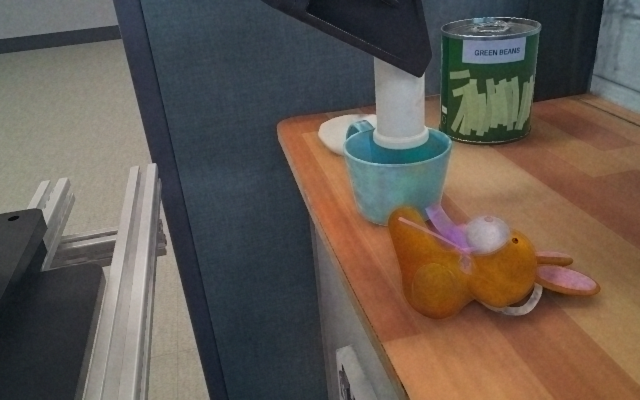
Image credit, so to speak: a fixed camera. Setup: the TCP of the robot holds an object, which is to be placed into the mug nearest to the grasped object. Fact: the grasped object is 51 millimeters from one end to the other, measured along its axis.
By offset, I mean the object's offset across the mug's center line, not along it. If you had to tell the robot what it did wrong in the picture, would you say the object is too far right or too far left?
I'd say it's too far right.

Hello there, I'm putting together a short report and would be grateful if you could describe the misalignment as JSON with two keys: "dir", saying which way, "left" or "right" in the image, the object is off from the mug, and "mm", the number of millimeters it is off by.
{"dir": "right", "mm": 2}

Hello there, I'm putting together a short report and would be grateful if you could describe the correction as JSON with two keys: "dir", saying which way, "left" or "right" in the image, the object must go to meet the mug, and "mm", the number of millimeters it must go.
{"dir": "left", "mm": 2}
